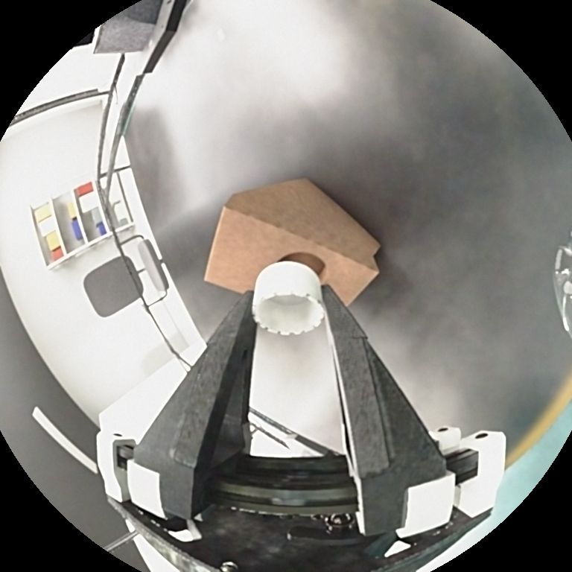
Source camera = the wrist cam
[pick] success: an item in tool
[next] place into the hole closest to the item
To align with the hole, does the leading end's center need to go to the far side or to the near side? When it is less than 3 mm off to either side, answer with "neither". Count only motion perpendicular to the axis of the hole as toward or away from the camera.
far side

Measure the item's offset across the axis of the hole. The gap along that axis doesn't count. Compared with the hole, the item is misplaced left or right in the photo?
Left

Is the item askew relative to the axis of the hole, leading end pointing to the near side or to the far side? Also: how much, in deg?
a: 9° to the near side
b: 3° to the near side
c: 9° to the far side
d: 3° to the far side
b

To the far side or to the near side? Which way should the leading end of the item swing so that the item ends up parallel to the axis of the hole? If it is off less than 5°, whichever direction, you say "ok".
ok
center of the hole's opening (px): (300, 274)
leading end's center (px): (288, 284)
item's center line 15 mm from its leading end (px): (288, 309)
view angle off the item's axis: 46°
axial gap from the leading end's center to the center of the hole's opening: 19.4 mm
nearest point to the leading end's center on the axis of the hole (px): (300, 299)
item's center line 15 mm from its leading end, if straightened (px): (287, 308)
